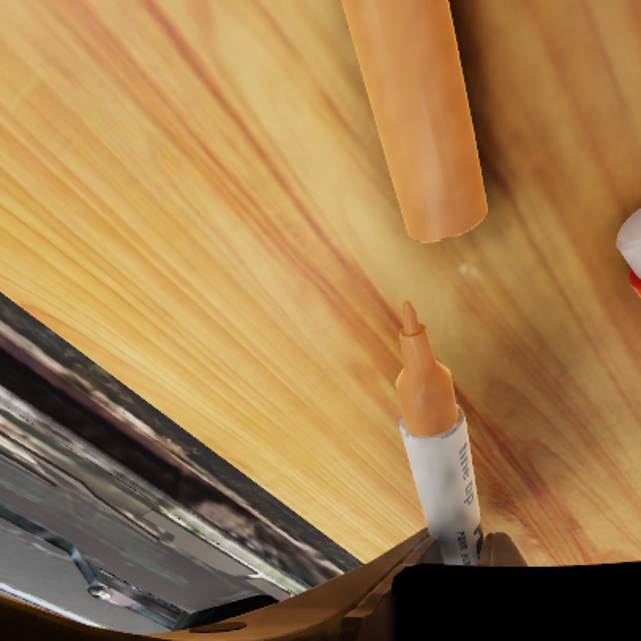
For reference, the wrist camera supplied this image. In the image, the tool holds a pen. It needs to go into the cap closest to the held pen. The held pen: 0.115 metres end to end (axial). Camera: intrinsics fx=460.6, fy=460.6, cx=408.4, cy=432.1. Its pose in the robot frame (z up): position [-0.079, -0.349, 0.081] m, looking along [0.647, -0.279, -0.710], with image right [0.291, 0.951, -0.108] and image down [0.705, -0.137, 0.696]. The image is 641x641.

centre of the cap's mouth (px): (447,224)
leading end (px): (406,302)
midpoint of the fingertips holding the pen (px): (458,519)
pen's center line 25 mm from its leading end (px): (432,421)
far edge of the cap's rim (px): (443,214)
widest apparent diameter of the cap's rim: 70 px
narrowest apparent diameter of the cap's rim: 24 px
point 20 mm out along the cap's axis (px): (473,332)
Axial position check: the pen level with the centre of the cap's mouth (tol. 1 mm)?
no
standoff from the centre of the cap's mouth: 6.7 mm
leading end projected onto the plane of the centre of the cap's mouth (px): (393,261)
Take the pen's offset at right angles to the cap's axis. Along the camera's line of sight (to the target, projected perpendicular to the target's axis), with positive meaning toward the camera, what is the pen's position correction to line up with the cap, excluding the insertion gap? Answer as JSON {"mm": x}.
{"mm": -7.4}
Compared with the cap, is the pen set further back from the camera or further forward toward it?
Further forward
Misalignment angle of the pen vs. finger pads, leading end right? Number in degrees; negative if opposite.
0
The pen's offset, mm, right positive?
-9.4 mm
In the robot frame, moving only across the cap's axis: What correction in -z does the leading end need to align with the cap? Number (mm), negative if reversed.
+9.0
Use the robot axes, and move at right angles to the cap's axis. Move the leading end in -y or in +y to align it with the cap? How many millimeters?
+y, 7.8 mm
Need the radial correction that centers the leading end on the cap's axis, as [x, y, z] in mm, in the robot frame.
[0.0, 7.8, -9.0]
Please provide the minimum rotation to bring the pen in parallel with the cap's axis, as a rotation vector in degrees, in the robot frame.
[0, 2, 6]
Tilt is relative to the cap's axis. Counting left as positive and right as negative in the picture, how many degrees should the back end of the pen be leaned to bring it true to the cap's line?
-6°
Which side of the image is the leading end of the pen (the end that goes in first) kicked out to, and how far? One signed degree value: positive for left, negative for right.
-6°
